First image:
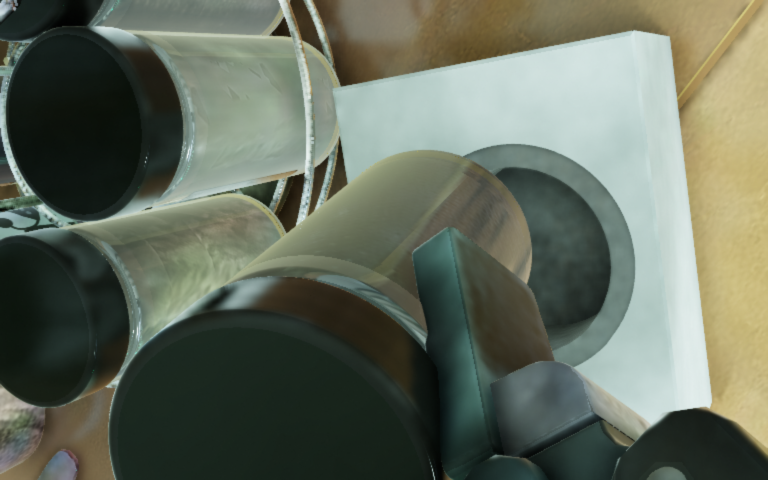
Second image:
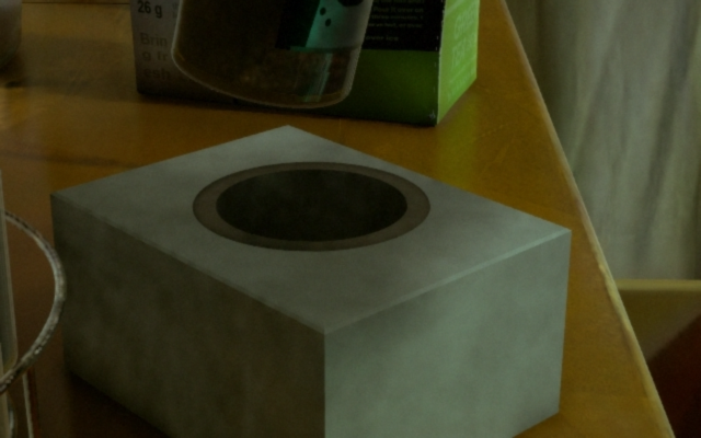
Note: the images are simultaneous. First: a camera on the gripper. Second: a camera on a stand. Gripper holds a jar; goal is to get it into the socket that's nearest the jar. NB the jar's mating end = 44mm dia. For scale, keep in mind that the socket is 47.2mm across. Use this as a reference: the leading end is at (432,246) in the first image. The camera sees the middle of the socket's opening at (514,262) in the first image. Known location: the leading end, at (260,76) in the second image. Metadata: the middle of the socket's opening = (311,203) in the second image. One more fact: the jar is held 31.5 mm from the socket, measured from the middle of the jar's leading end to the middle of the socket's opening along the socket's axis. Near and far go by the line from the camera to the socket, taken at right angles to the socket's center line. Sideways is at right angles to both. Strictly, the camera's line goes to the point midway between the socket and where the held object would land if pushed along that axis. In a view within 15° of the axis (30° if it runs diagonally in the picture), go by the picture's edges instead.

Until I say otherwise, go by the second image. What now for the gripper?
Swing the jar's back end 13° left, pivoting on its leading end. Shift the jar 12.1 mm right and 3.7 mm closer to the camera. Then push it straight in.
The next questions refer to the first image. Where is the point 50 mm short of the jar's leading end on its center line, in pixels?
(363,342)
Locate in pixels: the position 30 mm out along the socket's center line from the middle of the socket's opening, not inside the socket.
(470,290)
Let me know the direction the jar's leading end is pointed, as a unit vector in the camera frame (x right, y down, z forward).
[0.28, -0.31, 0.91]
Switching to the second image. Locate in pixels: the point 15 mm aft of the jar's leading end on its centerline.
(272,16)
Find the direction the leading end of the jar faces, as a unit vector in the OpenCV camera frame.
[-0.22, 0.90, 0.39]
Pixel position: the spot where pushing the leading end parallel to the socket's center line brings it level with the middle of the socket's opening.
(262,198)
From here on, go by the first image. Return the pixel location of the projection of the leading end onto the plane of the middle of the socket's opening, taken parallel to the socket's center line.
(482,222)
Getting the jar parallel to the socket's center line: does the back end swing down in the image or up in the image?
up
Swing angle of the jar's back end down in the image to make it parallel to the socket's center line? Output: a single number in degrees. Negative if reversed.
-12
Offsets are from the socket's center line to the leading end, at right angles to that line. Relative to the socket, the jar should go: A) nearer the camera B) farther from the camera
A
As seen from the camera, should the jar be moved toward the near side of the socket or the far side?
near
